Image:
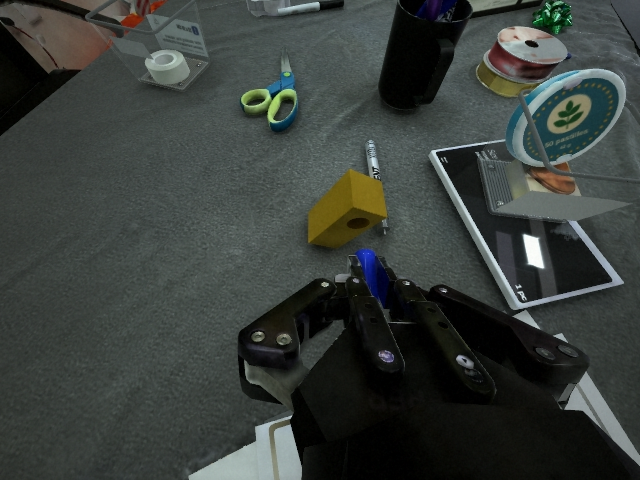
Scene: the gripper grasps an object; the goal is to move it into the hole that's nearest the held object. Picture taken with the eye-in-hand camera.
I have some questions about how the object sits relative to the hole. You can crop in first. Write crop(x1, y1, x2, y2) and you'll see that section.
crop(310, 210, 410, 310)
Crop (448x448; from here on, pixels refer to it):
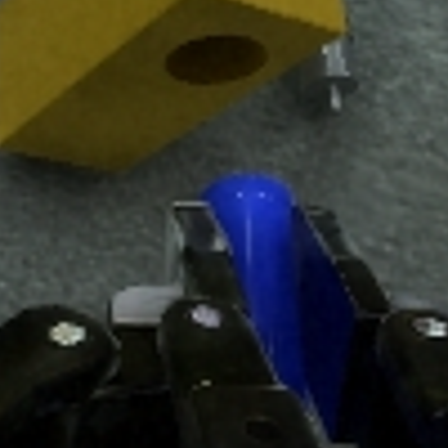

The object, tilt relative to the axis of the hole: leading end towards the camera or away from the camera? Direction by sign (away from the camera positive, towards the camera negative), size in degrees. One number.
10

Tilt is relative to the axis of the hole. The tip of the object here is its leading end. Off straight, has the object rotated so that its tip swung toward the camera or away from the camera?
Away from the camera

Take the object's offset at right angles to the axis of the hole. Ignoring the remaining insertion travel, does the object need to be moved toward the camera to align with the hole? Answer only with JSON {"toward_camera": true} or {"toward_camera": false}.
{"toward_camera": true}
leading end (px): (245, 196)
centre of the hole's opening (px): (215, 61)
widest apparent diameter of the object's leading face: 96 px
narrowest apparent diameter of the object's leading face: 47 px
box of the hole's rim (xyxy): [163, 35, 268, 84]
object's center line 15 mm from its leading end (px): (250, 271)
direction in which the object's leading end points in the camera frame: [0.05, -0.83, 0.55]
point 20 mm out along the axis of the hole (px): (225, 159)
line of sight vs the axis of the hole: 62 degrees
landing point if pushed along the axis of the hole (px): (232, 76)
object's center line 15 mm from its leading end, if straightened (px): (253, 276)
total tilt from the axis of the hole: 10 degrees
